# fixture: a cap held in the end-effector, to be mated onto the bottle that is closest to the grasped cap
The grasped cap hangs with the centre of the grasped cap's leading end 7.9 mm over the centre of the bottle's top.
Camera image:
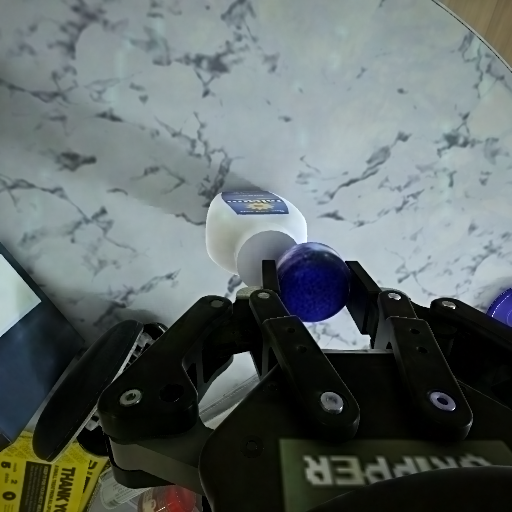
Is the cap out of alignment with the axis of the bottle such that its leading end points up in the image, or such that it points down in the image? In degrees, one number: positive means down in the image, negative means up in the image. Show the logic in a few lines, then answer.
Leading end at (308, 276)
10 mm back along its center line: (311, 285)
If it were straight, that would be at (314, 284)
The difference has a component of 0.7 px down in the image
At about 1.8 px/mm, that's 0.7 / 1.8 = 0.4 mm
Its rear end leans asin(0.4 / 10) = 2° that way, so its leading end points up in the image
=> -2
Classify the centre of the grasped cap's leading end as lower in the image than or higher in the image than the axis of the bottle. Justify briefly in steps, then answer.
Leading end at (308, 276), bottle at (269, 262)
Gap along the axis ≈ 7.9 mm
Pushed straight on, it lands at (304, 271)
Its miss has a component of 10.7 px down in the image
Scale that way ≈ 1.68 px/mm
Offset = 10.7 / 1.68 = 6.4 mm
=> Lower
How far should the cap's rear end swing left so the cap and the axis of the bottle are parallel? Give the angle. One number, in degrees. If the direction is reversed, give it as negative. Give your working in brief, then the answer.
Leading end at (308, 276)
10 mm back along its center line: (311, 285)
If it were straight, that would be at (314, 284)
The difference has a component of 2.2 px left
At about 1.9 px/mm, that's 2.2 / 1.9 = 1.2 mm
Its rear end leans asin(1.2 / 10) = 7° that way, so its leading end points right
=> -7
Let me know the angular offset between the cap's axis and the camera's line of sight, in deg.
27°
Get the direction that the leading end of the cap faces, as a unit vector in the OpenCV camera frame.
[-0.02, -0.36, 0.93]
